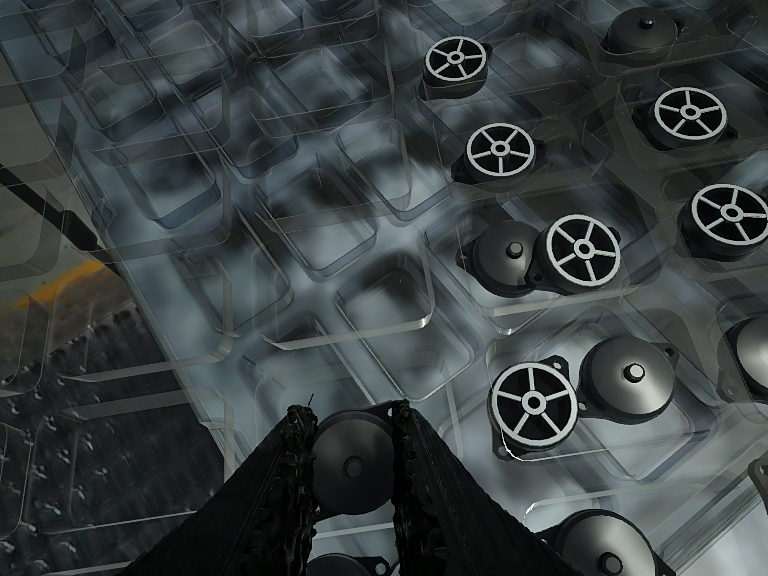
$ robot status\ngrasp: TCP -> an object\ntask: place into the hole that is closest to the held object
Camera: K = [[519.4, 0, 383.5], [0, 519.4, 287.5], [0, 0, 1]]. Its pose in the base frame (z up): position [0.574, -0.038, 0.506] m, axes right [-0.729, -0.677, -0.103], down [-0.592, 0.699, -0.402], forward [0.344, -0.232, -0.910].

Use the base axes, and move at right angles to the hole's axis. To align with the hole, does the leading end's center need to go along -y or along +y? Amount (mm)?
-y, 5.6 mm
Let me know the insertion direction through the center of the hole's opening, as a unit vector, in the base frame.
[0.00, 0.00, -1.00]
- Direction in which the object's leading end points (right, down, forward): [-0.06, 0.09, 0.99]
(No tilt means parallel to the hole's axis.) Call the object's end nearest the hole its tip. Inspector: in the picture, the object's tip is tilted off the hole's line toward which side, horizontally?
Left
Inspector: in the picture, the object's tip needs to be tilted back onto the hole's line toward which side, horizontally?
Right
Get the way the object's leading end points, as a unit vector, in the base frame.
[0.33, -0.13, -0.94]
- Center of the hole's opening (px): [357, 420]
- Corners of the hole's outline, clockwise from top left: [257, 375], [445, 344], [469, 472], [261, 503]
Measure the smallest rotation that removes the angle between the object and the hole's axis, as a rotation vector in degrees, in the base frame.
[7, 19, 0]
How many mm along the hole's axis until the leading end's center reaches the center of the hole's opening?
Unclear when looking along the axis: roughly 0 to 9 mm. A side view would settle it.
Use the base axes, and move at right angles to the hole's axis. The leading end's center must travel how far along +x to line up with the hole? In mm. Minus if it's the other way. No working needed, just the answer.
5.6
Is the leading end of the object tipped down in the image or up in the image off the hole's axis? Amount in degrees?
Up, 19°
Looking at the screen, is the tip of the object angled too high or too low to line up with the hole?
Too high
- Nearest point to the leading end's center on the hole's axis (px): [353, 416]
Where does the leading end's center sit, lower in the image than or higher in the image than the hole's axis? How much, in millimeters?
Lower, 7.9 mm
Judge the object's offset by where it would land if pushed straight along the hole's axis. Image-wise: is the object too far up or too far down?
Too far down
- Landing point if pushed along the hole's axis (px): [358, 460]
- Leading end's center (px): [354, 457]
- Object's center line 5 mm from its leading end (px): [354, 464]
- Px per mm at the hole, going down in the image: 4.9
